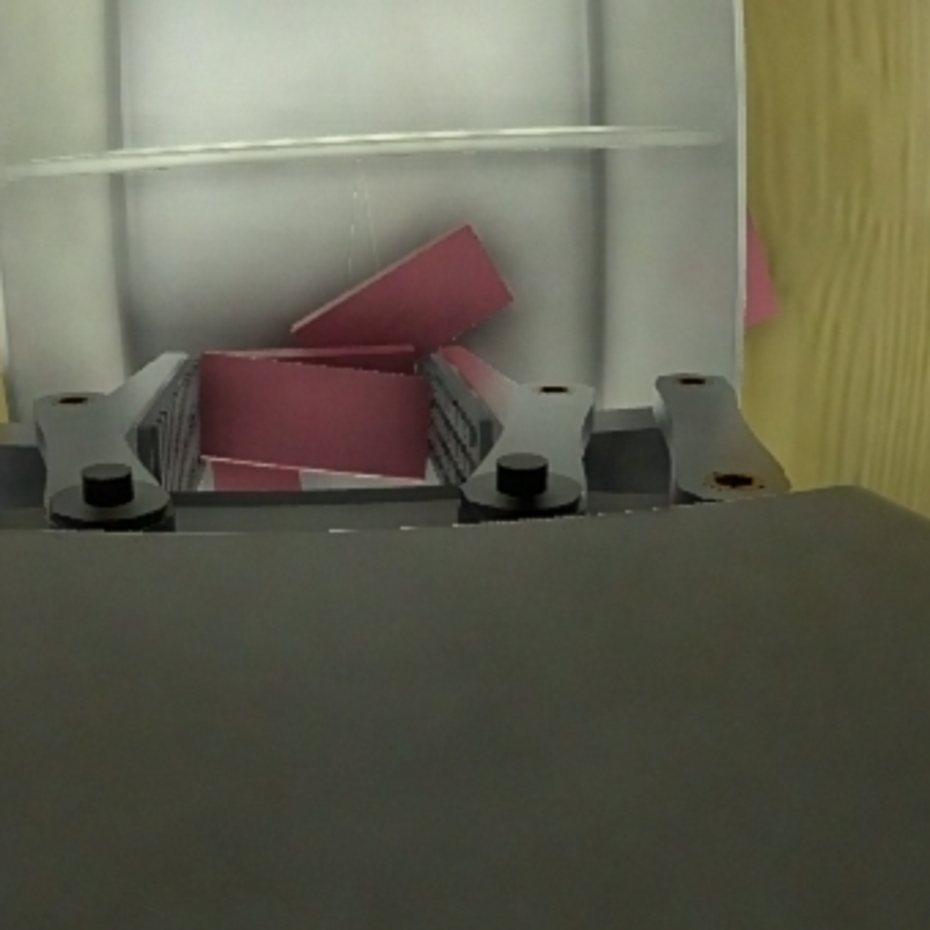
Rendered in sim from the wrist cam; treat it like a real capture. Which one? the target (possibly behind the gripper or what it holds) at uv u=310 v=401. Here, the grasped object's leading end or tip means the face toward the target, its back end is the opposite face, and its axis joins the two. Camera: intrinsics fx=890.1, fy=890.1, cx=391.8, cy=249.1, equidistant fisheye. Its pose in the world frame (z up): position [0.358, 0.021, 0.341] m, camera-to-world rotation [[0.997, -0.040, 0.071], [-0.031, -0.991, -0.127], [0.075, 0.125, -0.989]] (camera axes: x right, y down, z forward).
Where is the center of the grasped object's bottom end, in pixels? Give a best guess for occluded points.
(312, 421)

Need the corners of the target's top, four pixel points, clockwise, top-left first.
(200, 359), (416, 350), (418, 441), (208, 450)

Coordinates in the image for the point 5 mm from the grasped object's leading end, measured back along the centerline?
(311, 417)

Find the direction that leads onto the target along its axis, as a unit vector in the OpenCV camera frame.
[-0.08, -0.12, 0.99]

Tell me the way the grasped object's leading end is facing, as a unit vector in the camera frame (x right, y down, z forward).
[-0.08, 0.31, 0.95]

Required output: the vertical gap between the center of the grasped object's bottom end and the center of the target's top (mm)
13.2 mm

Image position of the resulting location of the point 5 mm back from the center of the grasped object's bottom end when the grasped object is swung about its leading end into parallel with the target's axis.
(311, 429)

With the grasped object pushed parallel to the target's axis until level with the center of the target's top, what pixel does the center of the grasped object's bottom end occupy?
(312, 401)

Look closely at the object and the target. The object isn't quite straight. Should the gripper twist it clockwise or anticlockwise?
anticlockwise

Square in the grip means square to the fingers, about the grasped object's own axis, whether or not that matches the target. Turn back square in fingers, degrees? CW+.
-8°

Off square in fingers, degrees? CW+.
+8°

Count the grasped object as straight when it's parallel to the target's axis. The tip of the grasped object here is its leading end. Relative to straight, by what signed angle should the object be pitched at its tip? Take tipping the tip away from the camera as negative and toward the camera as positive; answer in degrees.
+25°

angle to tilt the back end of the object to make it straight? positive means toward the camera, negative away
-25°

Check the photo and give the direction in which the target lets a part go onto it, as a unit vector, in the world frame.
[0.00, 0.00, -1.00]

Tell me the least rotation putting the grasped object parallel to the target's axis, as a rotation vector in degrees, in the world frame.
[25, -1, 0]

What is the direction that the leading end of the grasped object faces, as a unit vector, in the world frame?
[-0.02, -0.42, -0.91]
